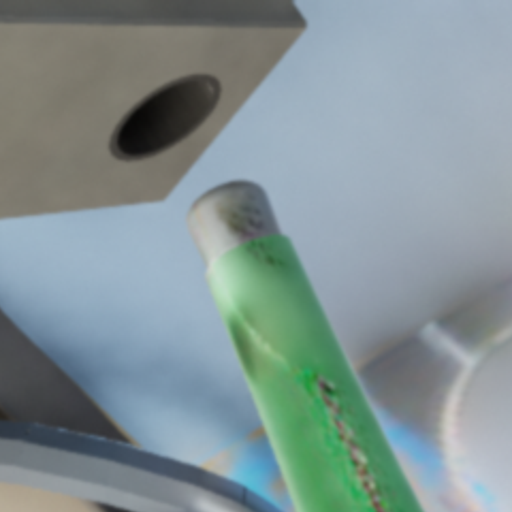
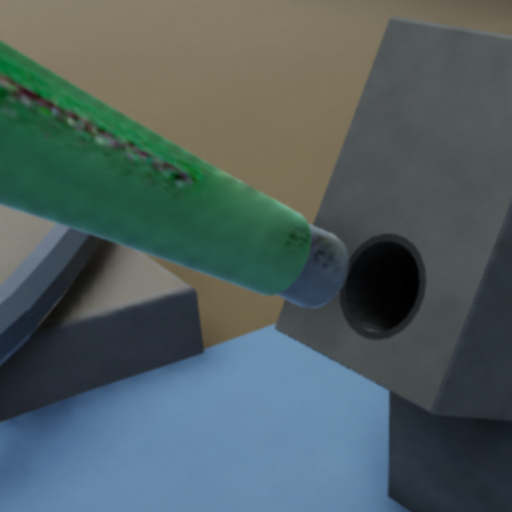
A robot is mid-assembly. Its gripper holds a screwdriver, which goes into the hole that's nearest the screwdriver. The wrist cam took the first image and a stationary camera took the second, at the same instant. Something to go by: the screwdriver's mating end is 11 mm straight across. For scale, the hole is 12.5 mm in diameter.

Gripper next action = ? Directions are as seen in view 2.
Tilt the screwdriver's tail end 6° toward the bottom of the picture and 6° to the near side, pivoting on its leading end. Then push it straight in.
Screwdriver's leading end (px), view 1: (221, 197)
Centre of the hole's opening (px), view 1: (165, 118)
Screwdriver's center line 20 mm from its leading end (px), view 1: (290, 354)
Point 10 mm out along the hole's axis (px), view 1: (210, 188)
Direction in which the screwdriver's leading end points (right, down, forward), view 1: [-0.39, -0.90, 0.18]
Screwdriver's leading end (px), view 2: (326, 274)
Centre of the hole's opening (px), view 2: (381, 286)
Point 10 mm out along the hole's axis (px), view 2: (333, 272)
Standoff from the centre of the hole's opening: 11.4 mm
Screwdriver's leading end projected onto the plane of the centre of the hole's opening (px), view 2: (381, 289)
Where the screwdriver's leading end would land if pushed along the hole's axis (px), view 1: (169, 116)
